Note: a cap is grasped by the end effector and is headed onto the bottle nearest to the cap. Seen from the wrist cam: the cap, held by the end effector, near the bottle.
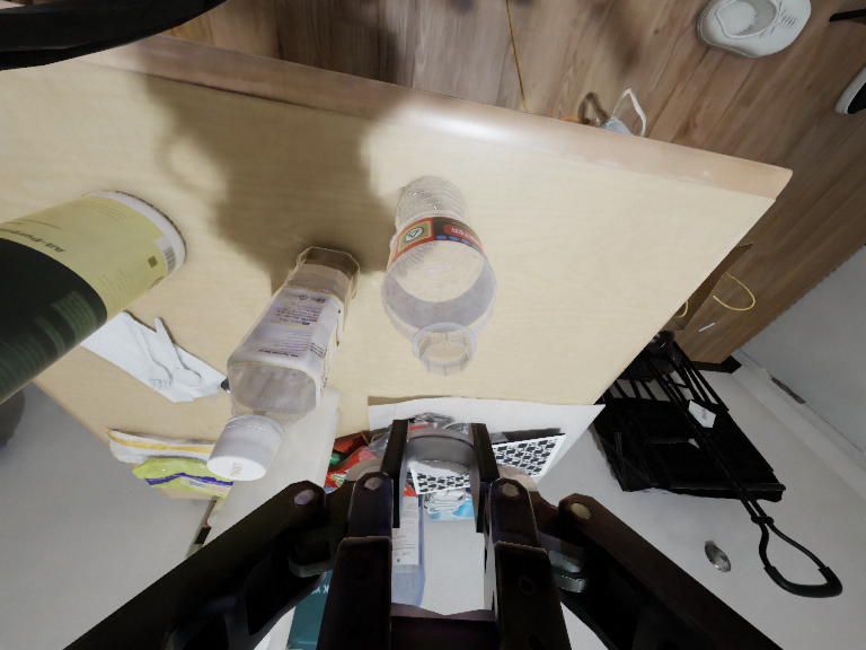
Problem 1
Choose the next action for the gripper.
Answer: Swing the cap's back end 5 degrees right and 7 degrees closer to the camera, pivoting on its leading end. Shift the cap 0.56 cm right and 1.94 cm closer to the camera. Then slide it straight on.
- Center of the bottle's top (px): (446, 360)
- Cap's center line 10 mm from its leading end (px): (438, 464)
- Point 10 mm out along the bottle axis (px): (448, 377)
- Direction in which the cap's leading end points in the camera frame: [0.04, -0.74, 0.67]
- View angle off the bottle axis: 47 degrees
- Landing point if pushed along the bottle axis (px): (436, 387)
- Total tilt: 9 degrees
